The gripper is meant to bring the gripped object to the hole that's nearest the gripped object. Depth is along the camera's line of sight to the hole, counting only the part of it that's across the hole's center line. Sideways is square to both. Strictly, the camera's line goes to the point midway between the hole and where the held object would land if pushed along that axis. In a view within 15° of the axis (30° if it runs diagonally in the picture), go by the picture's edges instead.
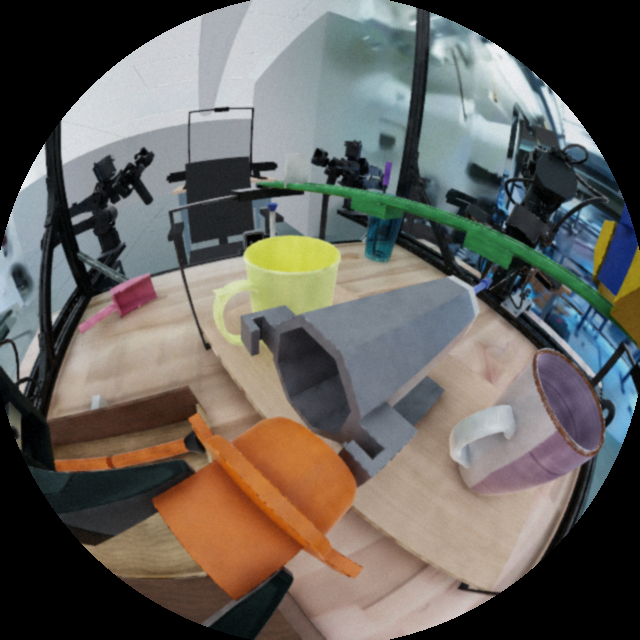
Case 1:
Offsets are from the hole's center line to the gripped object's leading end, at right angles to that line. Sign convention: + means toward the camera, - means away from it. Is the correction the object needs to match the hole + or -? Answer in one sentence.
The correction is -.
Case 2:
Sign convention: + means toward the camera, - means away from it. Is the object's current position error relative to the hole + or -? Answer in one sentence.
The error is +.
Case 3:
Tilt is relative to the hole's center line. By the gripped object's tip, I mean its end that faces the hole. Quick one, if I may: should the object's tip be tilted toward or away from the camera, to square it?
Toward
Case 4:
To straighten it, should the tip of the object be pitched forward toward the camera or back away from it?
The tip should be pitched forward toward the camera.
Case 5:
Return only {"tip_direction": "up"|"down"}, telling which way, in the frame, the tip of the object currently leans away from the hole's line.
{"tip_direction": "up"}
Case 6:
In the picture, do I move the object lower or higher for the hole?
Move it higher in the picture.
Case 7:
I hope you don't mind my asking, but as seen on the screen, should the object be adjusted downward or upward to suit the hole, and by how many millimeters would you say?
Upward, 23.4 mm
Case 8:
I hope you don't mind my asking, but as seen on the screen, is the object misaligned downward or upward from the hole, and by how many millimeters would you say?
Downward, 23.4 mm
